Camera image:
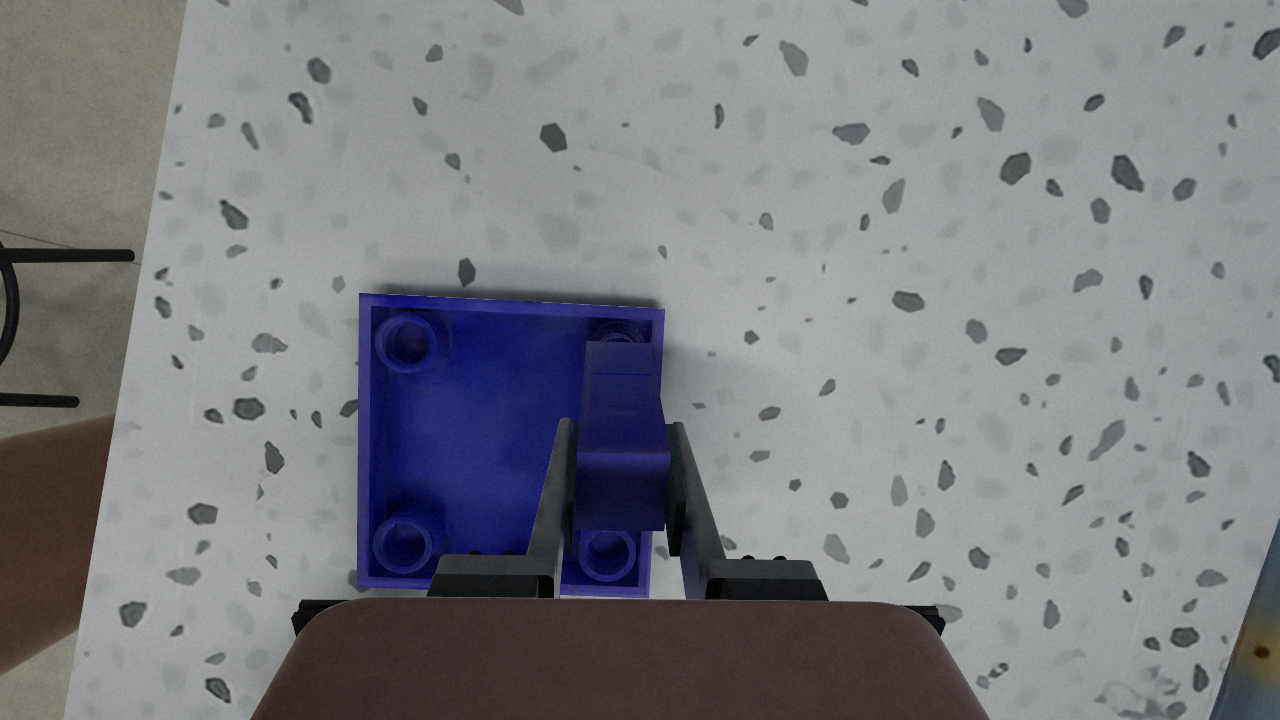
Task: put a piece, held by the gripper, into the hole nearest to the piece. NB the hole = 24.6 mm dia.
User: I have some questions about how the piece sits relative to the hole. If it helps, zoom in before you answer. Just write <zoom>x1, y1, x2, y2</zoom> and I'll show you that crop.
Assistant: <zoom>530, 290, 670, 430</zoom>
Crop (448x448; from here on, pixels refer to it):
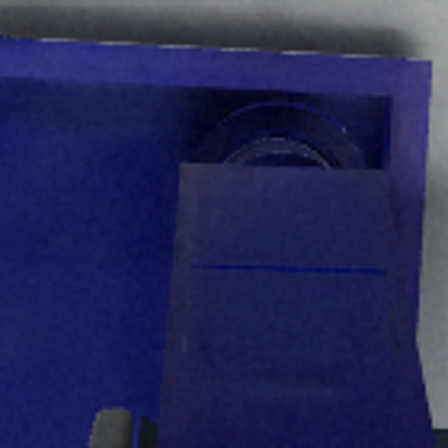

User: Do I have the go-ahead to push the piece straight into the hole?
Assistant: Not yet. Swing the piece's back end 17° up in the image, pivoting on its leading end. Shift the piece 2.2 mm down in the image. Then push it straight in.
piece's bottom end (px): (275, 196)
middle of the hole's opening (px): (277, 202)
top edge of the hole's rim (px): (277, 127)
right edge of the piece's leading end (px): (339, 195)
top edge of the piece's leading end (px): (275, 136)
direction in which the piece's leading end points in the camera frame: [-0.05, -0.38, 0.92]
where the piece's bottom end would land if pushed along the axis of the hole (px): (276, 189)
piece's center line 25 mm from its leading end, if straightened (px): (272, 210)
